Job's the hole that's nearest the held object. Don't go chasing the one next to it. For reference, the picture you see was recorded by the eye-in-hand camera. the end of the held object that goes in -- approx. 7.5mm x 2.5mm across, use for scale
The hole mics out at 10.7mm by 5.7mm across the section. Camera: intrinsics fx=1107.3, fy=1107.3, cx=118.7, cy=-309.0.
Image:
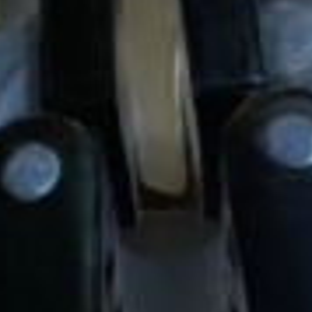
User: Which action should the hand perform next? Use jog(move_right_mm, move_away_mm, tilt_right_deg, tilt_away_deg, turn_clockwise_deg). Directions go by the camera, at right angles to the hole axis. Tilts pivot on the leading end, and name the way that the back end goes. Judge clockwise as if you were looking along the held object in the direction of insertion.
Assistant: jog(-0.1, -0.1, 1, 1, -19)

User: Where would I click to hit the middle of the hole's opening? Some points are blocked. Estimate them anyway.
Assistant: (162, 192)

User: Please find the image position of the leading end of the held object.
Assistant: (163, 184)

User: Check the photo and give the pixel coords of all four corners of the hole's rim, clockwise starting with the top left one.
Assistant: (128, 175), (196, 174), (198, 209), (128, 210)

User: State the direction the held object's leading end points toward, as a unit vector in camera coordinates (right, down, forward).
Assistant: [0.07, 0.81, 0.59]

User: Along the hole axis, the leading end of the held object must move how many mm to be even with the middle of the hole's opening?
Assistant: 2.1 mm

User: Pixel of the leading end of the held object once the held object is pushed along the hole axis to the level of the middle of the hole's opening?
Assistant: (163, 191)
